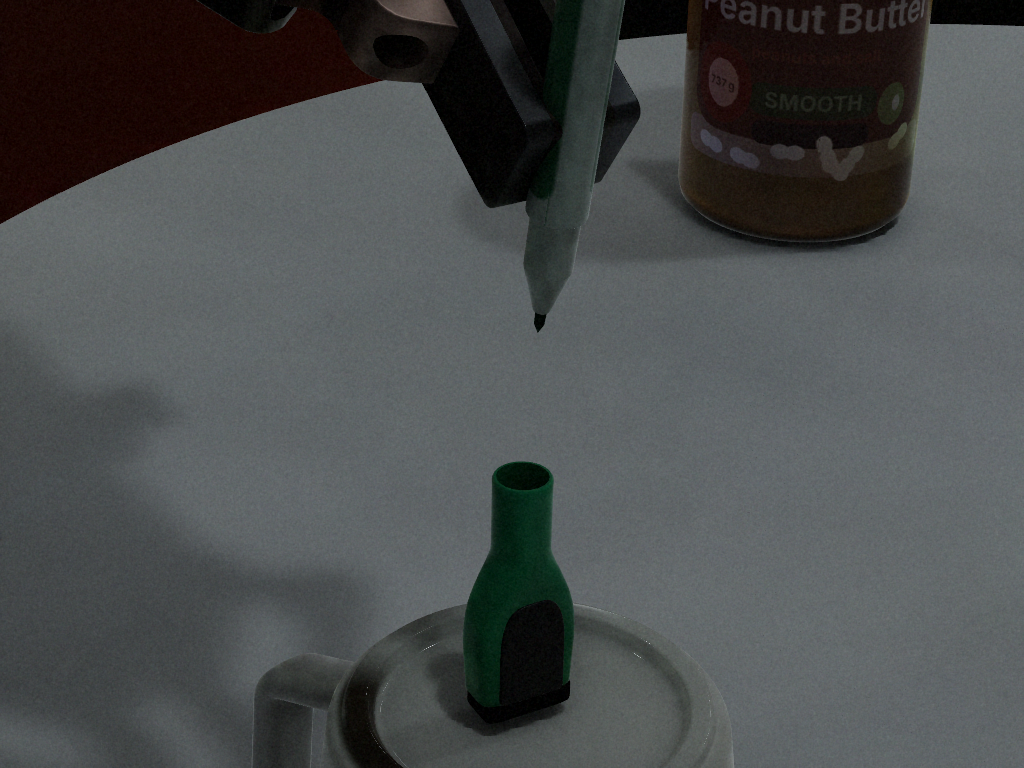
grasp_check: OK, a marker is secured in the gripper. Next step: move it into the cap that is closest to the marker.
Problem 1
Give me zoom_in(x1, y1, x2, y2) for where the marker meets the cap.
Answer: zoom_in(210, 110, 660, 560)
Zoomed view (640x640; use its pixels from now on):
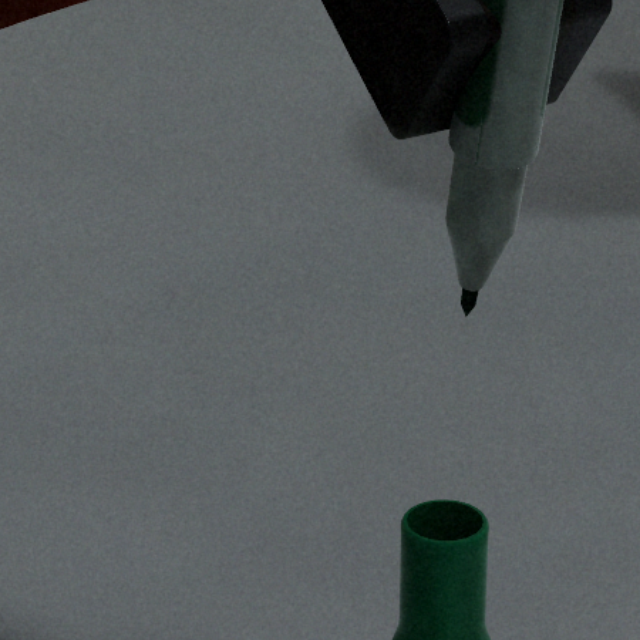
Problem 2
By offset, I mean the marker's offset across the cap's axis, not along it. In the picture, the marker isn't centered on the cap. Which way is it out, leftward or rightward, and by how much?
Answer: Rightward, 1.9 mm
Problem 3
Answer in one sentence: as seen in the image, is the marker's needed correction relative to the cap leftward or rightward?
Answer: Its needed correction is leftward.
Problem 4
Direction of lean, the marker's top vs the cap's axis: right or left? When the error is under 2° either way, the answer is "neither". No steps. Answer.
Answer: Right
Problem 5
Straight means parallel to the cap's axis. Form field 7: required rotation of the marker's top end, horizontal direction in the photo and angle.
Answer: Left, 6°
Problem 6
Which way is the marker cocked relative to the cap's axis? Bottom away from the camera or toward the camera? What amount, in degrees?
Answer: Away, 11°
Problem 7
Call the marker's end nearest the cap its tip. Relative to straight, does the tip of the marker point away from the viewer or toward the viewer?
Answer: away
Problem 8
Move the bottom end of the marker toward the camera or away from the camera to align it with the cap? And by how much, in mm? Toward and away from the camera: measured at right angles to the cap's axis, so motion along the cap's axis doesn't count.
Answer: Toward, 1.4 mm
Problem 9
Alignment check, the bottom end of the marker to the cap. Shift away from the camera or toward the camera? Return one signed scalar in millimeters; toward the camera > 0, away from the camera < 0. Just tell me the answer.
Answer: 1.4
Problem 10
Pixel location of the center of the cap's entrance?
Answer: (445, 521)
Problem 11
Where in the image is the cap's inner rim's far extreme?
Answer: (445, 501)
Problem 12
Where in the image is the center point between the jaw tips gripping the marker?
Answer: (502, 77)
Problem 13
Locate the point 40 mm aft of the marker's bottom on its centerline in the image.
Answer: (511, 32)
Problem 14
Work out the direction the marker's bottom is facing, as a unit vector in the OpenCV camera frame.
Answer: [-0.12, 0.77, 0.63]
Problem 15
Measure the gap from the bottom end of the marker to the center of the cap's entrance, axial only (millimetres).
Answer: 27.3 mm
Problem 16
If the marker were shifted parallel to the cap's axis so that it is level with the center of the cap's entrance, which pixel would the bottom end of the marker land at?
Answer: (460, 515)
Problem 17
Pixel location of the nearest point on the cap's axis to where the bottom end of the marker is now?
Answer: (450, 322)
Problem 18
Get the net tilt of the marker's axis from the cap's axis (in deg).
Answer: 12°
